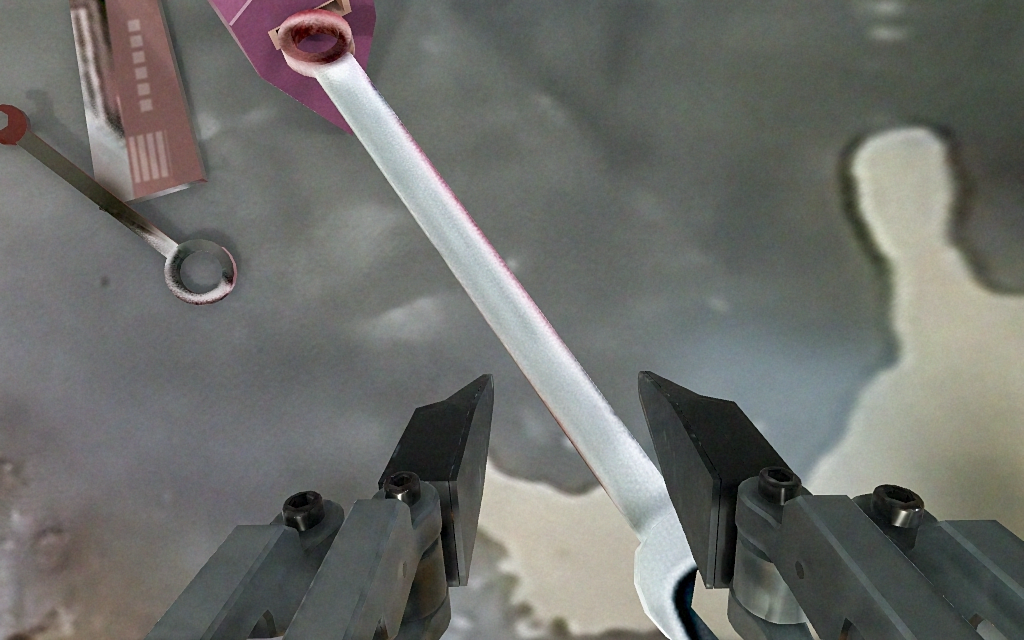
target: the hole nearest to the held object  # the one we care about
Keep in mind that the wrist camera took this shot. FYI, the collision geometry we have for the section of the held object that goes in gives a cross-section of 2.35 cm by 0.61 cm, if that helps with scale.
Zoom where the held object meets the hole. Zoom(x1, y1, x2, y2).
zoom(220, 0, 490, 270)
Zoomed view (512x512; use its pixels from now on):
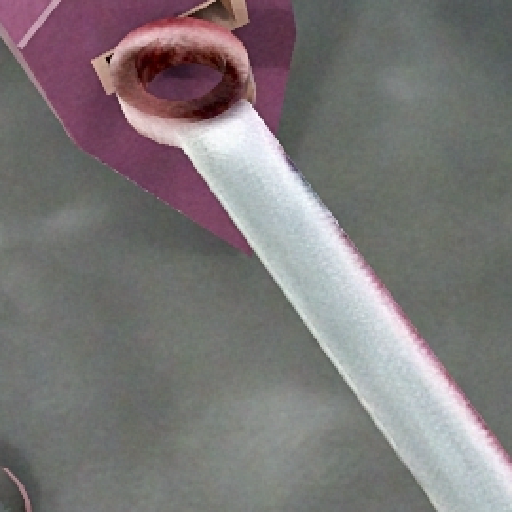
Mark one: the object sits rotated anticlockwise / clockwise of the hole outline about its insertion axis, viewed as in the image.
clockwise
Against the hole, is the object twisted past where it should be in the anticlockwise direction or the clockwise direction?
clockwise
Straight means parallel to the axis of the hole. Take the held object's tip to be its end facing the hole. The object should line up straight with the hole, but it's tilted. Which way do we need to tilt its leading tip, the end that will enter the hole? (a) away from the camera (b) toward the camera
b
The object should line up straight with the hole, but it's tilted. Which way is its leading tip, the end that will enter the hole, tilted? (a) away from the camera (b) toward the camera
a
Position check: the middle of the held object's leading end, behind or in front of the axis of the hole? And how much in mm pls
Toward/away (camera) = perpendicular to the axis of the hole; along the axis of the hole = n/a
5.5 mm in front
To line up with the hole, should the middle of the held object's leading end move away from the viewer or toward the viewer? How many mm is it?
5.5 mm away
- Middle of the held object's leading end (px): (153, 38)
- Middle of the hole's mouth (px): (173, 40)
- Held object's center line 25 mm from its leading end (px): (221, 132)
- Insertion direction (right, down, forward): [-0.57, -0.82, 0.01]
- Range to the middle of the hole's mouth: 21.8 cm
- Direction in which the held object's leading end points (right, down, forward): [-0.57, -0.79, 0.24]
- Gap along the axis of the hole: 1.6 mm
